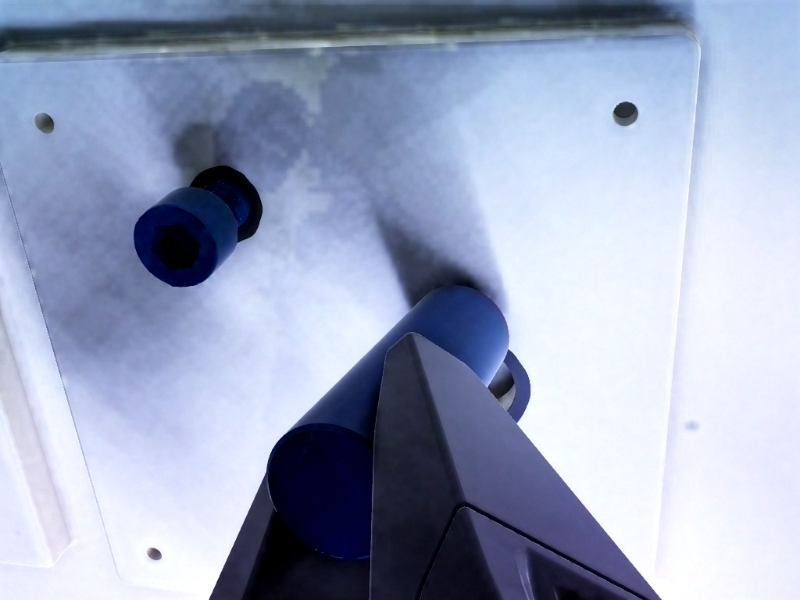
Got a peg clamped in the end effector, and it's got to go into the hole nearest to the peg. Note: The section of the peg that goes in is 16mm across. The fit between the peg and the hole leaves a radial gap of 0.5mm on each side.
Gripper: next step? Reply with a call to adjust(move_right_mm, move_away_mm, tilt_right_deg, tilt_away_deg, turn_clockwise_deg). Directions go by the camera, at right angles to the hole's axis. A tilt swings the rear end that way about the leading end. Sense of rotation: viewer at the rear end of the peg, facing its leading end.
adjust(3.0, 11.8, 9, 5, 0)

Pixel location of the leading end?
(459, 333)

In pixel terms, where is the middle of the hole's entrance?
(463, 387)

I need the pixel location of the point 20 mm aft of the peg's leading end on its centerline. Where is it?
(419, 383)

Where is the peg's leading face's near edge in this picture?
(473, 287)

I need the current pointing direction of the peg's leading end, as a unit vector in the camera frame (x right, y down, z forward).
[0.34, -0.31, 0.89]

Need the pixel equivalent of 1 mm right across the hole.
6.0

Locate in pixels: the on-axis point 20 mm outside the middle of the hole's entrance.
(444, 459)

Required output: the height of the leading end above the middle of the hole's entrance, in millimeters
3.6 mm

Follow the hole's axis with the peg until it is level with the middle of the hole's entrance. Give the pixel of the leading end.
(463, 322)

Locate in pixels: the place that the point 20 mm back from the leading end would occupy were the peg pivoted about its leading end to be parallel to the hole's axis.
(438, 402)

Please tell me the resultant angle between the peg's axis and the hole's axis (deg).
10.8°
